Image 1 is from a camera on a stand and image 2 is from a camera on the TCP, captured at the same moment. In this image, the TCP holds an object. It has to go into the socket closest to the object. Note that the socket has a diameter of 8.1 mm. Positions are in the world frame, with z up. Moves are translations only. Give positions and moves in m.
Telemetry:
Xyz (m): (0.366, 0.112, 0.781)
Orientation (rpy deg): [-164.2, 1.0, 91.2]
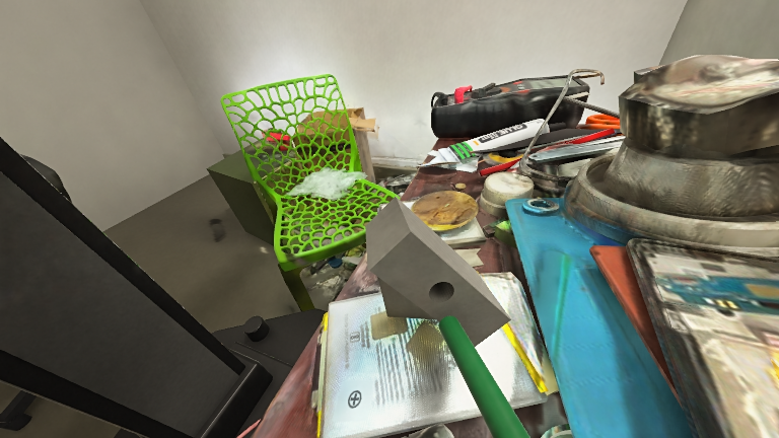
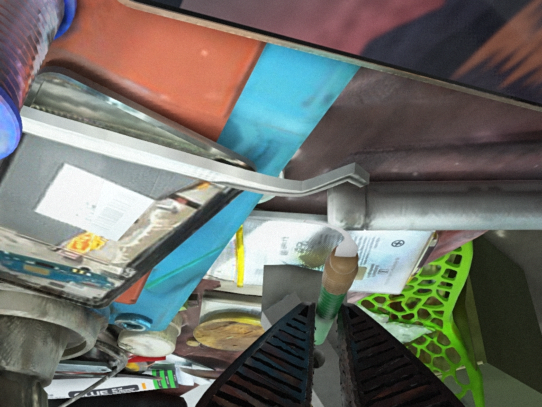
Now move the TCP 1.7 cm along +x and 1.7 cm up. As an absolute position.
(0.383, 0.112, 0.798)
